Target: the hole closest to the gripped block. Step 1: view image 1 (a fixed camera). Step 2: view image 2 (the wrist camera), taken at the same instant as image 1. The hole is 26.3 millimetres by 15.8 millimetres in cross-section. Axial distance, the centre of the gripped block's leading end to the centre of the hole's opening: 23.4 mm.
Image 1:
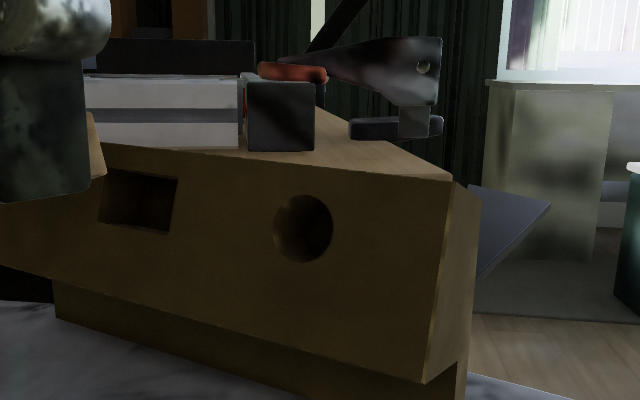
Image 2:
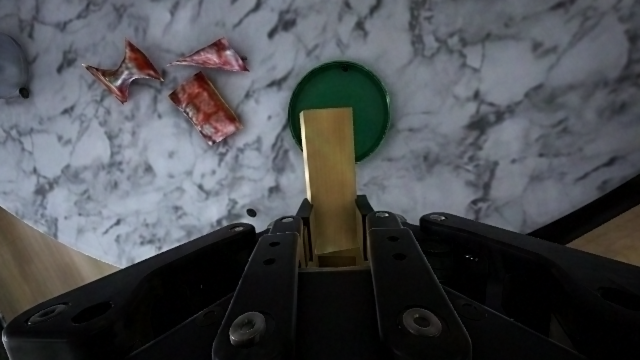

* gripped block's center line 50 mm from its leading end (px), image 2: x=328, y=159
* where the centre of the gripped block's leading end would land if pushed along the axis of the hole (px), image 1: x=136, y=172
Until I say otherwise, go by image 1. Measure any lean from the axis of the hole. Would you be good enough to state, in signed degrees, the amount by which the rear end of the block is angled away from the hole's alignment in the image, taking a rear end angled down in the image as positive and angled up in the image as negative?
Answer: +14°
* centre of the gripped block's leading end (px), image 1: x=65, y=156
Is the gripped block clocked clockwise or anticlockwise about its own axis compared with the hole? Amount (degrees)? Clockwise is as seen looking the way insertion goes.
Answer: anticlockwise, 20°
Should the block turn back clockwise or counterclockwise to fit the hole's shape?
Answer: clockwise
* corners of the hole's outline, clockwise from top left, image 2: x=317, y=255, x=355, y=256, x=356, y=275, x=314, y=273
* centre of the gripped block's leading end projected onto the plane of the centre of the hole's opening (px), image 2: x=337, y=274
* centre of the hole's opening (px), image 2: x=335, y=264
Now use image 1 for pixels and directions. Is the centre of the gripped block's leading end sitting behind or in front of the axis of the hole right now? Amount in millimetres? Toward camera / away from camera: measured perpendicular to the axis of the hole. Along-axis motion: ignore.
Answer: behind, 2 mm
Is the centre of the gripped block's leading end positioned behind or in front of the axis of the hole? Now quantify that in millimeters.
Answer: behind, 2 mm
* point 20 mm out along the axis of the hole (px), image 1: x=75, y=190
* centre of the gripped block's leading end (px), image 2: x=334, y=245
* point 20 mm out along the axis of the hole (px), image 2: x=333, y=240
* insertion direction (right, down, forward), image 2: [0.10, 0.90, 0.42]
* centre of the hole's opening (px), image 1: x=135, y=200
